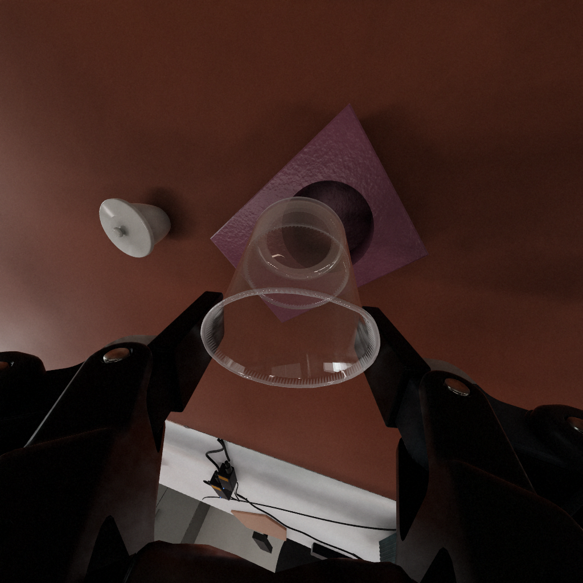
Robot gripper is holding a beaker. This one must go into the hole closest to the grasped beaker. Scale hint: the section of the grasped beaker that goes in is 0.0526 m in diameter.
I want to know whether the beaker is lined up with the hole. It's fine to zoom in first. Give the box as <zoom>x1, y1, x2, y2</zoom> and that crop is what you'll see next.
<zoom>160, 80, 460, 380</zoom>
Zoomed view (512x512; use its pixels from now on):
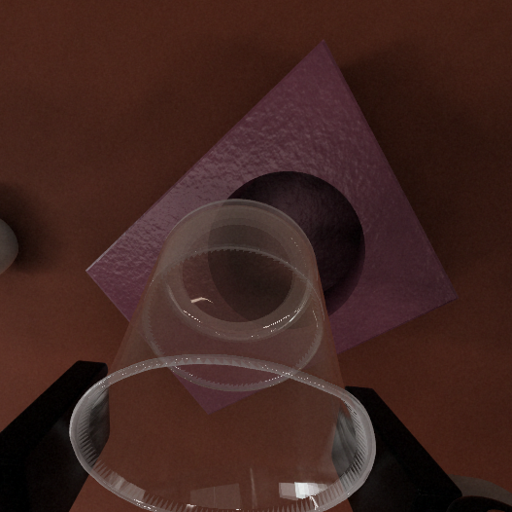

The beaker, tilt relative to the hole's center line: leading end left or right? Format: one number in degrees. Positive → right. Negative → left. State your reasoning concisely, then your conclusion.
Leading end at [237, 275]
50 mm back along its center line: [226, 384]
If it were straight, that would be at [184, 345]
The difference has a component of 38.9 px right
At about 4.12 px/mm, that's 38.9 / 4.12 = 9.4 mm
Its back end leans asin(9.4 / 50) = 11° that way, so its leading end points left
=> -11

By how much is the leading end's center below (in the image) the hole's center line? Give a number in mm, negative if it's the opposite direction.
4.5

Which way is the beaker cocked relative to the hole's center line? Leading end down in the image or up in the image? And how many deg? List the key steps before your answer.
Leading end at [237, 275]
50 mm back along its center line: [226, 384]
If it were straight, that would be at [184, 345]
The difference has a component of 37.8 px down in the image
At about 3.62 px/mm, that's 37.8 / 3.62 = 10.4 mm
Its back end leans asin(10.4 / 50) = 12° that way, so its leading end points up in the image
=> 12 degrees up
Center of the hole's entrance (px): [281, 259]
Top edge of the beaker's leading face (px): [237, 196]
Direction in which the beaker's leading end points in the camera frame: [0.07, -0.69, 0.72]
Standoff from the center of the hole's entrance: 8.0 mm
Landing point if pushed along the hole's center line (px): [242, 268]
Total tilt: 16 degrees
